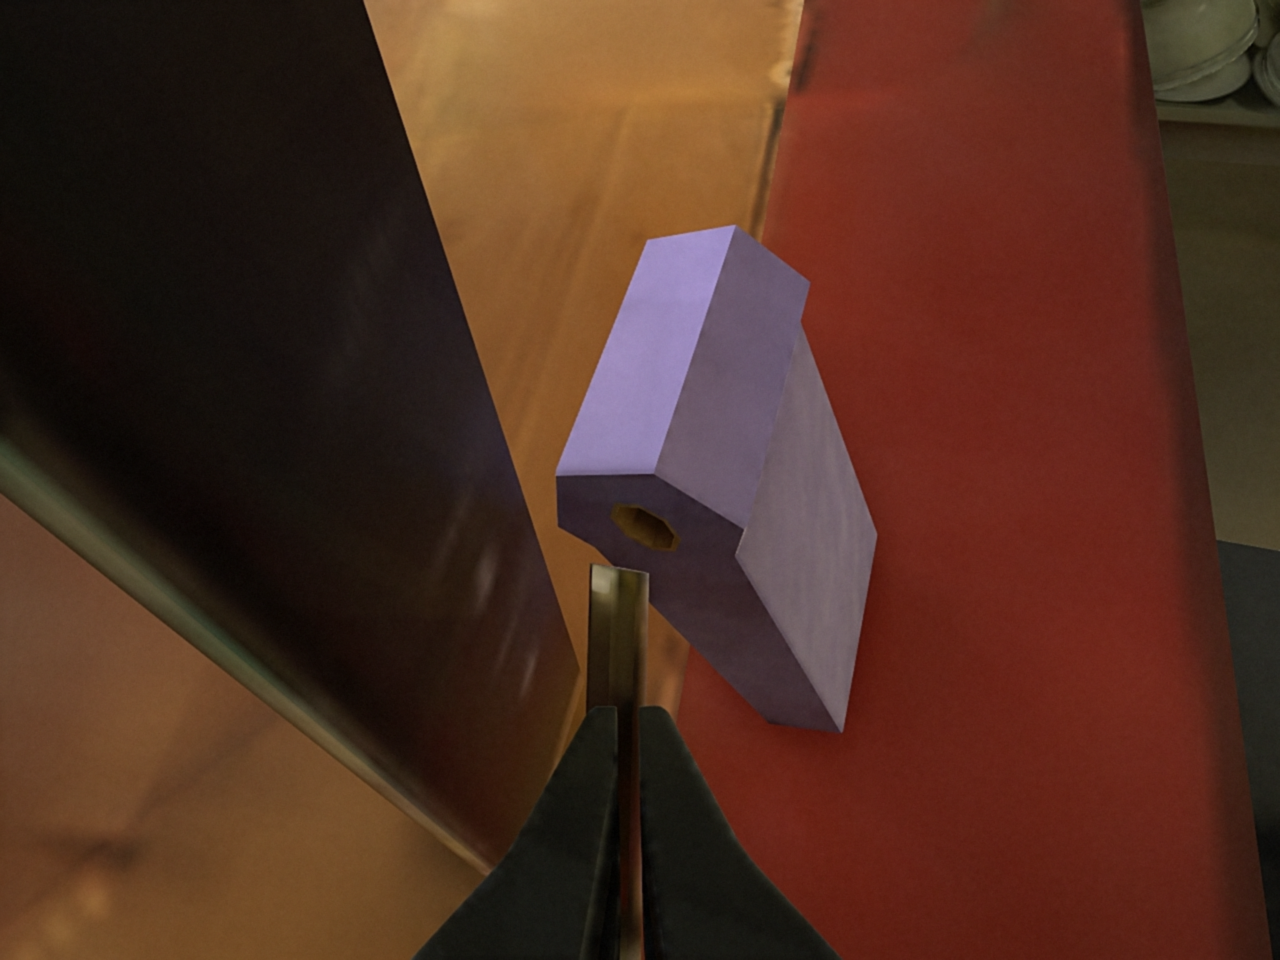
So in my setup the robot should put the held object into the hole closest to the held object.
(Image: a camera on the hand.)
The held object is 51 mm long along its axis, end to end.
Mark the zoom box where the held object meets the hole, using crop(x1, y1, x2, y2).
crop(450, 430, 760, 740)
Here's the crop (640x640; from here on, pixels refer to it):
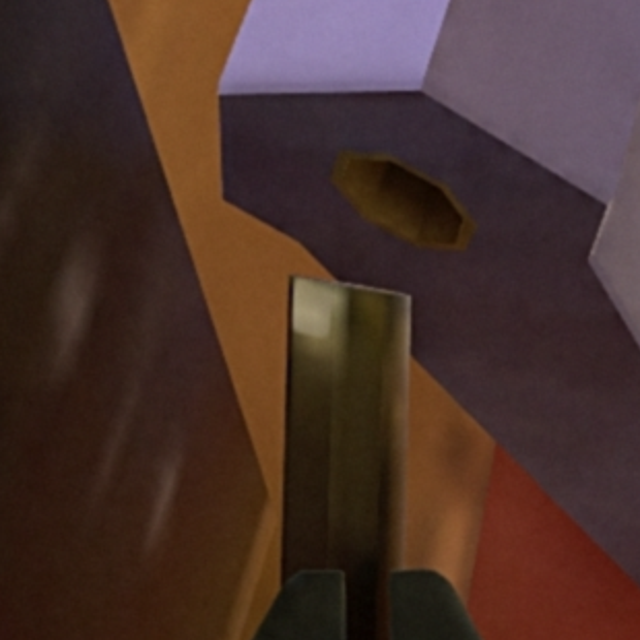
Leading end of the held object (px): [350, 275]
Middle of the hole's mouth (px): [403, 202]
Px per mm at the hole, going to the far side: 7.2
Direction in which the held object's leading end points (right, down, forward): [0.02, -0.99, 0.11]
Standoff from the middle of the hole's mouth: 6.0 mm
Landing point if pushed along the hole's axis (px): [377, 193]
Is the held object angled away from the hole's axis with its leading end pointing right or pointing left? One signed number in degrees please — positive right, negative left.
-17
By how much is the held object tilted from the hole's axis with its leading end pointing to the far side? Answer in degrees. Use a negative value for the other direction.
-23
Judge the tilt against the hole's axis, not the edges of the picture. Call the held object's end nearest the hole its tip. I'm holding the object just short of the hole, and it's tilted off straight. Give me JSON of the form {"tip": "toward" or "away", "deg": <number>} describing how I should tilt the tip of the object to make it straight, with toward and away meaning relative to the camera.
{"tip": "away", "deg": 23}
